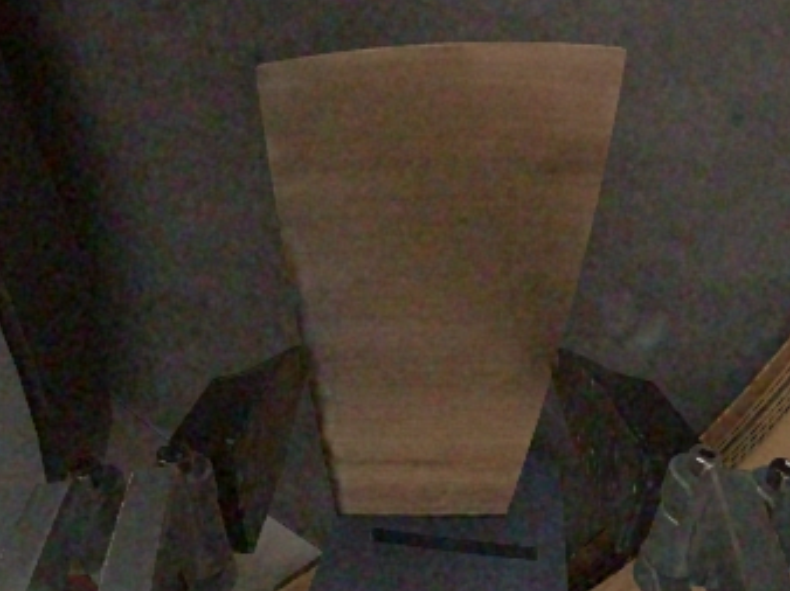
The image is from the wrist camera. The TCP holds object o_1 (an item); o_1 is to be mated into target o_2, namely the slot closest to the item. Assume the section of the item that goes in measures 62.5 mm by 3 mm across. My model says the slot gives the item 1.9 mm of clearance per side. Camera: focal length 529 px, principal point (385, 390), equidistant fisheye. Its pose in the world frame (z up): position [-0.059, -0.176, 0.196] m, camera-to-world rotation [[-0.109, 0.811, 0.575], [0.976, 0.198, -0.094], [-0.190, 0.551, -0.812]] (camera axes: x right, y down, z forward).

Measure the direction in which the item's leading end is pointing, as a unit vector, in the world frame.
[0.97, 0.08, -0.25]
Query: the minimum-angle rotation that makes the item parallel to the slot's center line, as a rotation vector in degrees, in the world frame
[2, -14, 2]
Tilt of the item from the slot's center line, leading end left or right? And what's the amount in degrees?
left, 1°
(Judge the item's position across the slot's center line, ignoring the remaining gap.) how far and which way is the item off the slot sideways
13 mm left
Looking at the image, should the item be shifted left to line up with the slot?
No
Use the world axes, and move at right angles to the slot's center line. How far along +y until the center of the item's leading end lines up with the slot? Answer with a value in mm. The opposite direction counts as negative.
13
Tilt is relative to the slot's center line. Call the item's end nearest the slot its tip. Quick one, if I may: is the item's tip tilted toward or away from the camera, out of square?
Away
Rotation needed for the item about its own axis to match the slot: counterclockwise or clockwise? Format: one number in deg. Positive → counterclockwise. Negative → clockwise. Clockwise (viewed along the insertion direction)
-9
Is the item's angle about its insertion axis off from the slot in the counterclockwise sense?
Yes.
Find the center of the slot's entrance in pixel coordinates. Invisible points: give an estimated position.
(453, 544)
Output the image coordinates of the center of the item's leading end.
(421, 513)
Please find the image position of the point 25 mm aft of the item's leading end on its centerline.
(424, 478)
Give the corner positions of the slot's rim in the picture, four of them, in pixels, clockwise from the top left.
(372, 527), (537, 547), (537, 560), (368, 540)
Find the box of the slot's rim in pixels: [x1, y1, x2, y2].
[368, 527, 537, 560]
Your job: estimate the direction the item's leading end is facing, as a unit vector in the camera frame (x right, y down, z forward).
[0.02, 0.66, 0.75]
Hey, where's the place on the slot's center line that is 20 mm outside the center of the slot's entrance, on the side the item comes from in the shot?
(458, 510)
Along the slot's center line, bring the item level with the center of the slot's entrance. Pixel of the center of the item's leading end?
(419, 543)
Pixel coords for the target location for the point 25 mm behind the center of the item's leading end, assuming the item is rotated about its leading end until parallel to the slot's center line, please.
(424, 463)
